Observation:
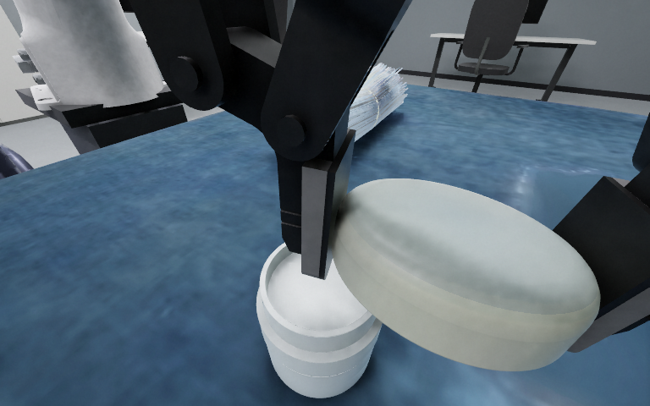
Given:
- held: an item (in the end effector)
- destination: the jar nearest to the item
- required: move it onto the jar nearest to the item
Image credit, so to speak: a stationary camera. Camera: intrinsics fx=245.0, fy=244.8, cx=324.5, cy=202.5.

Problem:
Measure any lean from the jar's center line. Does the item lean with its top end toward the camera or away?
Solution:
away

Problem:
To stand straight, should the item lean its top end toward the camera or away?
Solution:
toward

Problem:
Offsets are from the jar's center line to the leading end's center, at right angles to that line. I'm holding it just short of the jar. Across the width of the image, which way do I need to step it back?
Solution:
To the left.

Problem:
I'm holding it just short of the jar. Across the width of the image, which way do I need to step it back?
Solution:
To the left.

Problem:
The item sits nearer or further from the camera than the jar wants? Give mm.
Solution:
Nearer, 3.7 mm.

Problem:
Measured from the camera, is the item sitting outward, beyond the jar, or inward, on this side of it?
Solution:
Inward

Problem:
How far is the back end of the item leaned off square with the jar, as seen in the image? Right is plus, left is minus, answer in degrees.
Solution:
3°

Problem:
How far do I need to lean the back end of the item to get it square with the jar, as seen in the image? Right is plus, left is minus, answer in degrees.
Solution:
-3°
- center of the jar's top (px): (321, 274)
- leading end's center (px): (434, 261)
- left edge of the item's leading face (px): (334, 233)
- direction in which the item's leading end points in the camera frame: [-0.13, 0.88, 0.45]
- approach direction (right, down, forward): [-0.02, 0.80, 0.60]
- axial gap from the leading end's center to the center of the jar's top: 23.2 mm
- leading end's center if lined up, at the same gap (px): (322, 226)
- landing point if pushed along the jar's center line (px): (413, 309)
